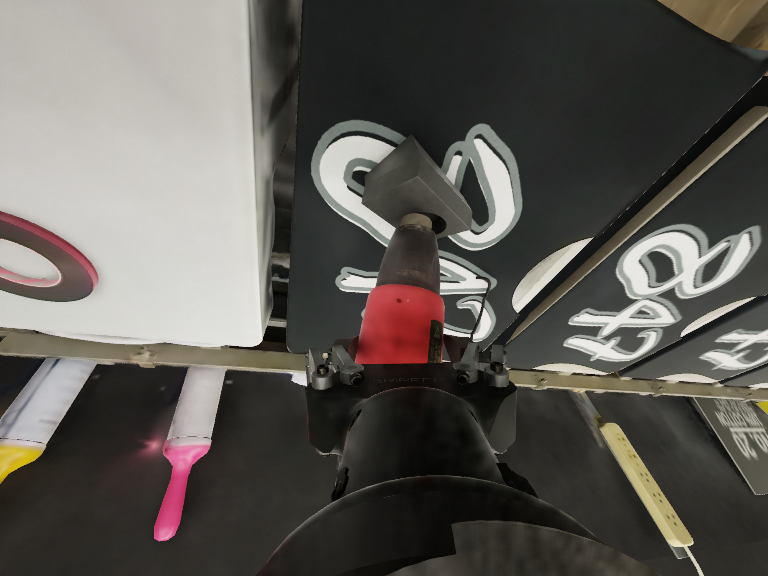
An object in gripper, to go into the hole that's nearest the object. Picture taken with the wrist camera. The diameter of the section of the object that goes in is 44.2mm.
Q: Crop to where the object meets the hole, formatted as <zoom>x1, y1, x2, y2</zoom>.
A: <zoom>330, 180, 550, 400</zoom>
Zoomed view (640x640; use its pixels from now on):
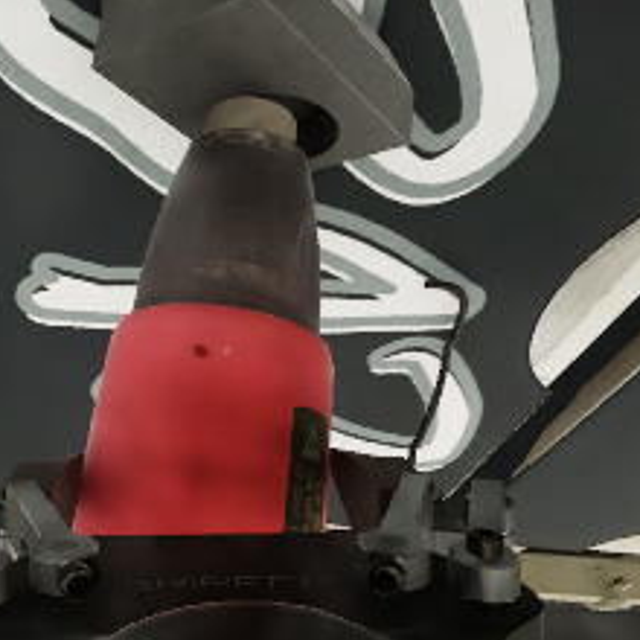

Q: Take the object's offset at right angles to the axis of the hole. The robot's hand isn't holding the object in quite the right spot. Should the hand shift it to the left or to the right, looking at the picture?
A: It should shift it to the right.

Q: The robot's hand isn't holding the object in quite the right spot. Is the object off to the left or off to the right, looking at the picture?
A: It's off to the left.

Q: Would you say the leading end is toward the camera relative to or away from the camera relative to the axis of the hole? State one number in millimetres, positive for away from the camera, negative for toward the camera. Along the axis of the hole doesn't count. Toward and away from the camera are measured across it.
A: -10

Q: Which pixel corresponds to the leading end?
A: [251, 122]

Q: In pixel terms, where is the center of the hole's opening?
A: [274, 130]

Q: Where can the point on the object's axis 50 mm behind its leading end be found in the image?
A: [234, 250]

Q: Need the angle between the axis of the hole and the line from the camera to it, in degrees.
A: 58°

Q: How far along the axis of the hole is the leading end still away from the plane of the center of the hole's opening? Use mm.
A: 4 mm

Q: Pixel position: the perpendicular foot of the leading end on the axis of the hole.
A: [273, 139]

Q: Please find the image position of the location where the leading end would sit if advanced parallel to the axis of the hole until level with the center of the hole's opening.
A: [252, 112]
